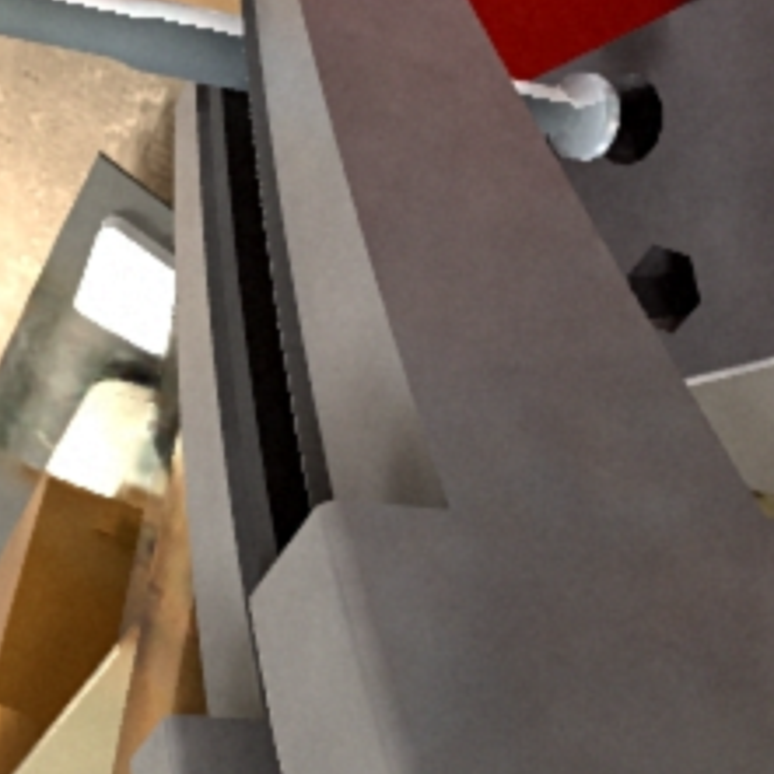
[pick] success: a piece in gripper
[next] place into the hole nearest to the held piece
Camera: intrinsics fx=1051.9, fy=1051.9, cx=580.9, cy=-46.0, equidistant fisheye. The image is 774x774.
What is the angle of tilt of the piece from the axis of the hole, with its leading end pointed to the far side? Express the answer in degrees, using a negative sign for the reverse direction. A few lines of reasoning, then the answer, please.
Leading end at (591, 117)
30 mm back along its center line: (266, 57)
If it were straight, that would be at (286, 66)
The difference has a component of 23.0 px to the far side
At about 8.21 px/mm, that's 23.0 / 8.21 = 2.8 mm
Its rear end leans asin(2.8 / 30) = 5° that way, so its leading end points to the near side
=> -5

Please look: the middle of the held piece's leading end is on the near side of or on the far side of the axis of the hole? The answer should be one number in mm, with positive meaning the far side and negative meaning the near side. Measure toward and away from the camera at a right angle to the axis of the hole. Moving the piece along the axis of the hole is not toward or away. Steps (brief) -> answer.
Leading end at (591, 117), hole at (626, 119)
Gap along the axis ≈ 4.0 mm
Pushed straight in, it lands at (621, 122)
Its miss has a component of 4.3 px to the far side
Scale that way ≈ 9.14 px/mm
Offset = 4.3 / 9.14 = 0.5 mm
=> 0.5
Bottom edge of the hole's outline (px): (619, 165)
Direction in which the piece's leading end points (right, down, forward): [0.71, 0.23, 0.66]
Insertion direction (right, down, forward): [0.65, 0.21, 0.73]
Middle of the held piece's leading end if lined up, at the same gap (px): (596, 115)
